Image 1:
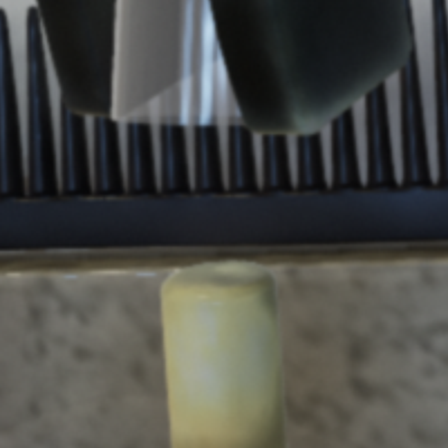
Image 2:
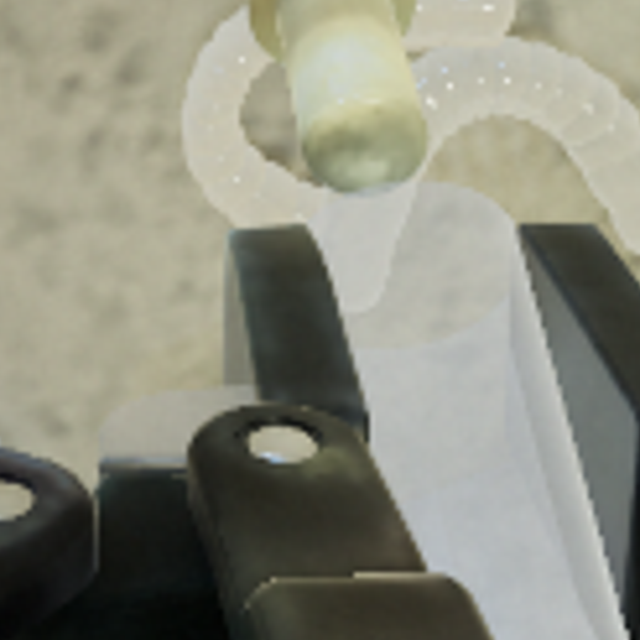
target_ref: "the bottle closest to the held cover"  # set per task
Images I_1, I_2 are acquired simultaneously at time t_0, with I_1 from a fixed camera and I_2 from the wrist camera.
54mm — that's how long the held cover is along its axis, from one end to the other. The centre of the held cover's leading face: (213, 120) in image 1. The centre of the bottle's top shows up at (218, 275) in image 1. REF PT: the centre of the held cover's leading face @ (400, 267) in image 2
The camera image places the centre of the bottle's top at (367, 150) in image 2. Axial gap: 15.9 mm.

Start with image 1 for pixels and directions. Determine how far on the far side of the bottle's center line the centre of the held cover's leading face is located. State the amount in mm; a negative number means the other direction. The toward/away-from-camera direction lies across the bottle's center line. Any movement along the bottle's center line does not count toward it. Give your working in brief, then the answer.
Image 1: leading end at (213, 120), bottle at (218, 275)
Image 2: leading end at (400, 267), bottle at (367, 150)
Let g be the gap along the axis, d the offset away from image 1's camera, and s the offset to the right in image 1
s ≈ 0.7 mm
In image 1 it looks 15.8 mm out along the axis: 0.95 g + 0.3 d = 15.8
In image 2 it looks 10.7 mm out along the axis: 0.55 g + 0.75 d + 0.37 s = 10.7
Solving: g = 15.9 mm, d = 2.2 mm
Final answer: 2.2
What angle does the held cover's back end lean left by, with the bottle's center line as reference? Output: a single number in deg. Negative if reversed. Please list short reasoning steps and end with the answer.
Leading end at (213, 120)
10 mm back along its center line: (215, 25)
If it were straight, that would be at (206, 26)
The difference has a component of 8.4 px right
At about 9.55 px/mm, that's 8.4 / 9.55 = 0.9 mm
Its back end leans asin(0.9 / 10) = 5° that way, so its leading end points left
Final answer: -5
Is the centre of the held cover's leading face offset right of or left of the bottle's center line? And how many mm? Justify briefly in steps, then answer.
Leading end at (213, 120), bottle at (218, 275)
Gap along the axis ≈ 15.9 mm
Pushed straight on, it lands at (224, 268)
Its miss has a component of 6.2 px right
Scale that way ≈ 9.55 px/mm
Offset = 6.2 / 9.55 = 0.6 mm
Final answer: right, 0.6 mm
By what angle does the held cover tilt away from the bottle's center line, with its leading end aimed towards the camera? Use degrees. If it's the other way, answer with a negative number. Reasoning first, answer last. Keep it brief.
If it were straight, the held cover would be seen about 79° from end-on
It's seen about 87° from end-on
Its back end leans 87 - 79 = 8° farther from the camera, so its leading end points closer to the camera
Final answer: 8
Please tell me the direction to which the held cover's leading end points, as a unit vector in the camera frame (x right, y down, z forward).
[-0.01, 1.00, -0.08]
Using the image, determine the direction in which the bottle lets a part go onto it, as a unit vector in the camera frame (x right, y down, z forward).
[0.06, 1.00, 0.08]
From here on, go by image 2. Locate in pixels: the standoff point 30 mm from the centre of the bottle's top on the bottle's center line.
(414, 347)
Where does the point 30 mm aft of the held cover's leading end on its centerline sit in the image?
(462, 550)
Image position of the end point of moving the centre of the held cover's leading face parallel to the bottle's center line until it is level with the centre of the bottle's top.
(377, 169)
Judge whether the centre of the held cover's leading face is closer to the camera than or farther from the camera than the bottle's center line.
farther
